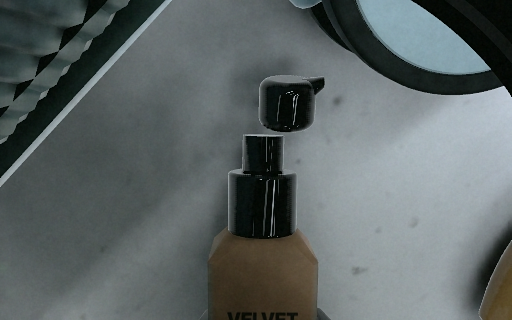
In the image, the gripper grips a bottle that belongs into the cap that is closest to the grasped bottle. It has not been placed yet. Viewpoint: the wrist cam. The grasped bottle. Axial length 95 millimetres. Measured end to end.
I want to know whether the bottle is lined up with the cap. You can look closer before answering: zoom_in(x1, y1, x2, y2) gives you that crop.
zoom_in(150, 100, 340, 290)
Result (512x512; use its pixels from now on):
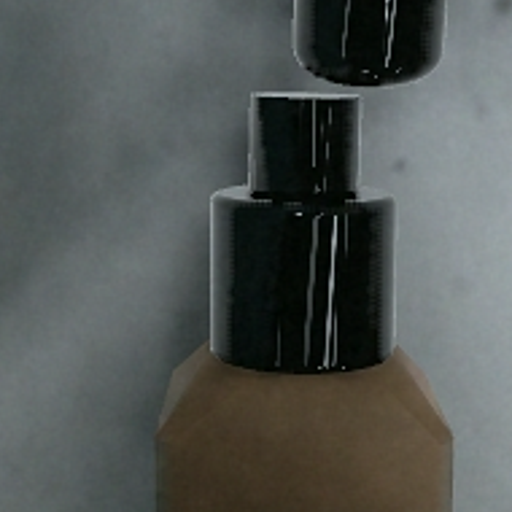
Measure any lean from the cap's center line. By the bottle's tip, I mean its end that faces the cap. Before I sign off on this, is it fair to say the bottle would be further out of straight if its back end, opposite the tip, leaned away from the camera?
No
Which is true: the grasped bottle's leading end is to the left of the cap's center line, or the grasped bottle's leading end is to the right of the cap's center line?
Left
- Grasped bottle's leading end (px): (305, 94)
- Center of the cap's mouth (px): (366, 70)
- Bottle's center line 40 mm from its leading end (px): (301, 476)
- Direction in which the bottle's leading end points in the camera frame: [0.01, -1.00, -0.10]
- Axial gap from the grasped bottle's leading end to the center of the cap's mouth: 3.2 mm
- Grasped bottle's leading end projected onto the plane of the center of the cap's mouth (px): (306, 64)
